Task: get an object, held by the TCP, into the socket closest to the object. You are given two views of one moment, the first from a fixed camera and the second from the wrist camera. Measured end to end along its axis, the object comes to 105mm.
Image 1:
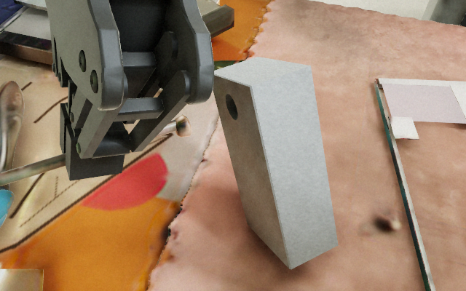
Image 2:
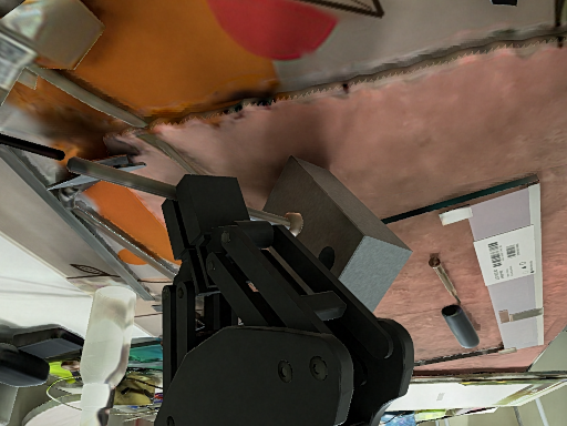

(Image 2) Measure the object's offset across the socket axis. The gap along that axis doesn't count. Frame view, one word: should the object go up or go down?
down
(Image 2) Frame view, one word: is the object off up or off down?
up
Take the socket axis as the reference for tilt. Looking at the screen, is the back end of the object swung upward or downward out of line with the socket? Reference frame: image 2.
downward
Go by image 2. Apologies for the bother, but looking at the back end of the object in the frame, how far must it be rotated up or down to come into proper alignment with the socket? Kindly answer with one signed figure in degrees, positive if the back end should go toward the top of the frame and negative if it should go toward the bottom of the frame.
+2°
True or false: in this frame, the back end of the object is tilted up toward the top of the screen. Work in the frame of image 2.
False
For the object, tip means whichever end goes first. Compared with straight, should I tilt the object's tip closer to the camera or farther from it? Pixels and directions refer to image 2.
Closer to the camera.
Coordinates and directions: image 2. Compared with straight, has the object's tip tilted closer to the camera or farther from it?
Farther from the camera.
